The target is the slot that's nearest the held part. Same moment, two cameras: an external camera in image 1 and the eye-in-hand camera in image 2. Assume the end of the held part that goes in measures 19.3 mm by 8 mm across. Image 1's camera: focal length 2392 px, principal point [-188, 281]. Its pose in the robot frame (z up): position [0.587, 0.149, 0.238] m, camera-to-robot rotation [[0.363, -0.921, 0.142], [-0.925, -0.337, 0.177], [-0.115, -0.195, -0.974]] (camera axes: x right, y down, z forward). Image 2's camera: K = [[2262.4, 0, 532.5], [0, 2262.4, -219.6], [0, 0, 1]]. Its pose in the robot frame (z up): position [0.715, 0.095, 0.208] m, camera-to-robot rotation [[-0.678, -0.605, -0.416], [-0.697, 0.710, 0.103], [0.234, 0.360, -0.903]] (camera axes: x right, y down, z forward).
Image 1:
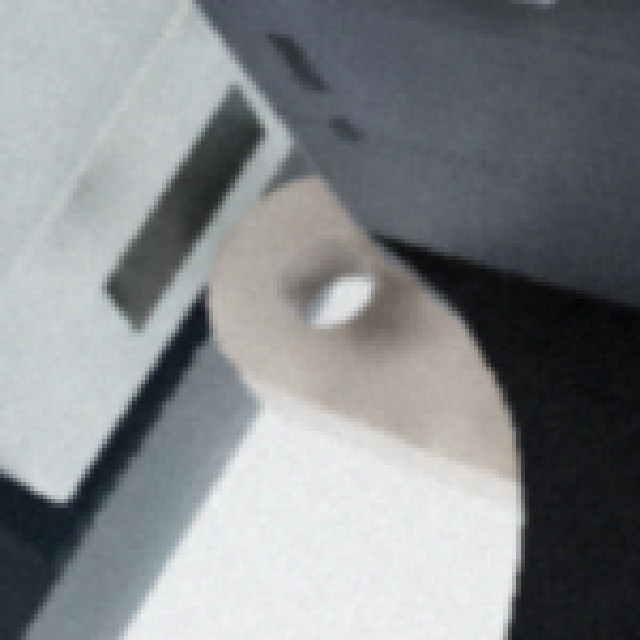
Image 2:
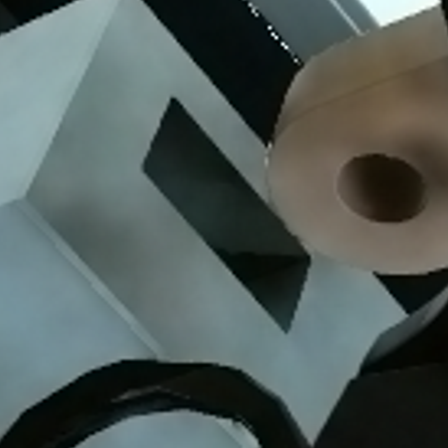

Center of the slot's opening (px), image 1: [186, 208]
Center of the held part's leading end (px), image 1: [237, 257]
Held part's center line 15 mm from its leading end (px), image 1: [397, 327]
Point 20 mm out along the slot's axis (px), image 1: [396, 300]
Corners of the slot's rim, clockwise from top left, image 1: [235, 79], [267, 132], [138, 334], [101, 288]
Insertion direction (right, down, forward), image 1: [-0.72, -0.38, 0.58]
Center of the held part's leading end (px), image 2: [297, 195]
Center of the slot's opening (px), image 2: [230, 215]
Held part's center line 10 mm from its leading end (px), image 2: [394, 154]
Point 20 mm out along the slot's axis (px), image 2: [424, 138]
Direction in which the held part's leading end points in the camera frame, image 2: [-0.83, 0.40, 0.39]
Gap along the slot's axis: 5.6 mm
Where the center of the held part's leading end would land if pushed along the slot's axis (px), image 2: [245, 215]
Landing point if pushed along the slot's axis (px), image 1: [182, 232]
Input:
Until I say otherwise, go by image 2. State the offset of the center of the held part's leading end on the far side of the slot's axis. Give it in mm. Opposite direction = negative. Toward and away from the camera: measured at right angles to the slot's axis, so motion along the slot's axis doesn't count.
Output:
2.1
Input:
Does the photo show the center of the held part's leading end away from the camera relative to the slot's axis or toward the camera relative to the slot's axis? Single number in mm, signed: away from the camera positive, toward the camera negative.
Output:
2.1
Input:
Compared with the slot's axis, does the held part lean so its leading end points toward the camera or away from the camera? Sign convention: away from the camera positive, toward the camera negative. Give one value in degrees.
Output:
0
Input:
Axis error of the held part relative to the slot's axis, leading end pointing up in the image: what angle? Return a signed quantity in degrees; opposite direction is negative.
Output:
-1
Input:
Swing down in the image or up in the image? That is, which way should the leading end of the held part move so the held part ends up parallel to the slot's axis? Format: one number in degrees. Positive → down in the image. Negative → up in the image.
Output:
-1
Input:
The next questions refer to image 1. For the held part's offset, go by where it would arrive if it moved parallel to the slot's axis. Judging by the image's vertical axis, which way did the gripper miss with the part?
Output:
Down
